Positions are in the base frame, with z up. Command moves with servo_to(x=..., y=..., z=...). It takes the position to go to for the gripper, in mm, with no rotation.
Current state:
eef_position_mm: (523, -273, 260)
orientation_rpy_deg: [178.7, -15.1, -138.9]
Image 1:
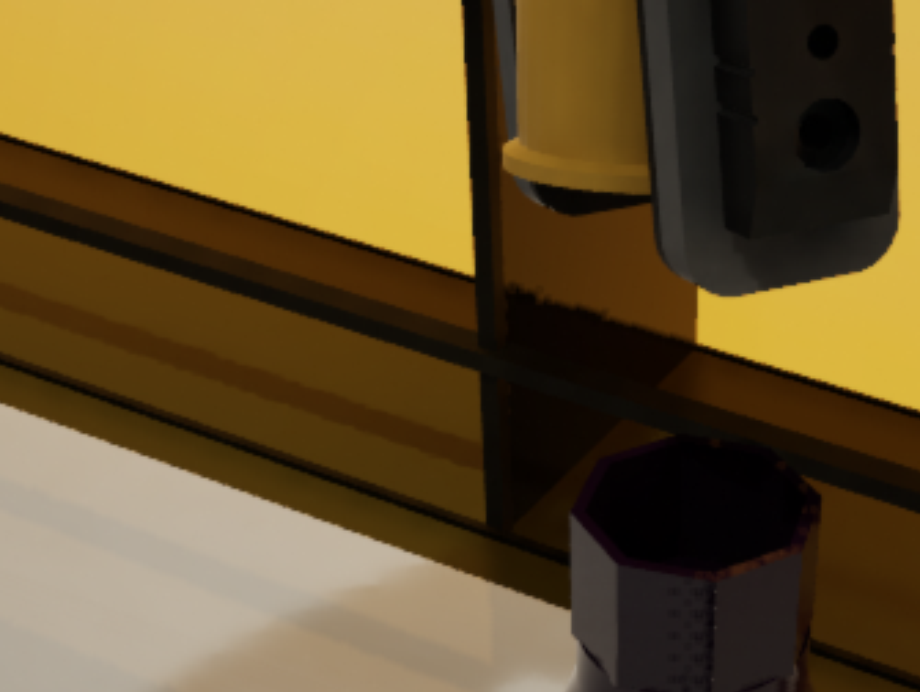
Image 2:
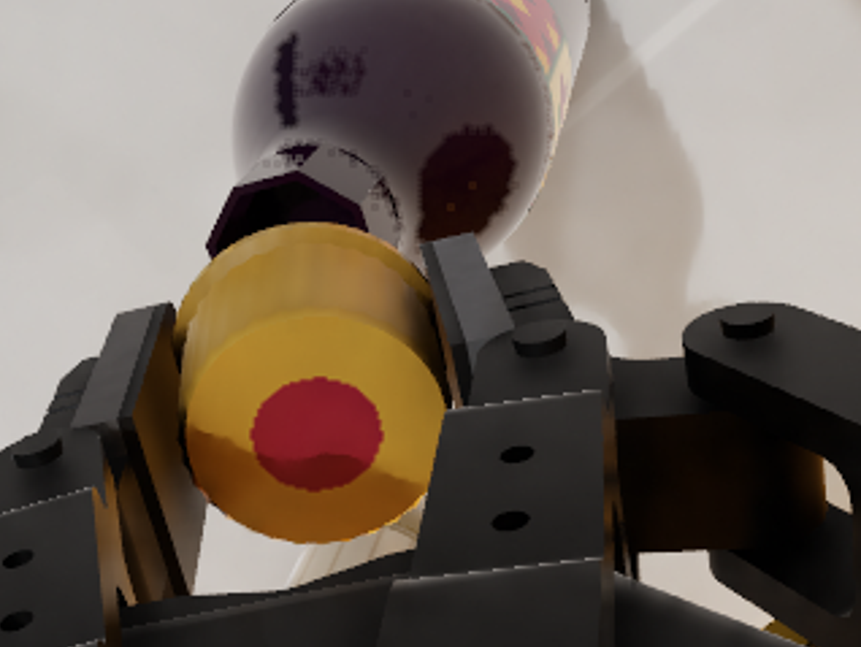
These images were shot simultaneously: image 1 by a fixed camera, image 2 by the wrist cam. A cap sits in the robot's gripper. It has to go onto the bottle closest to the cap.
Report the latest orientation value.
[178.7, -15.1, -138.9]
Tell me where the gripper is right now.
(523, -273, 260)
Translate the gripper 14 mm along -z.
servo_to(x=523, y=-273, z=246)
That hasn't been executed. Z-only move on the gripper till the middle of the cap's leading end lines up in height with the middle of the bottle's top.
servo_to(x=523, y=-273, z=227)
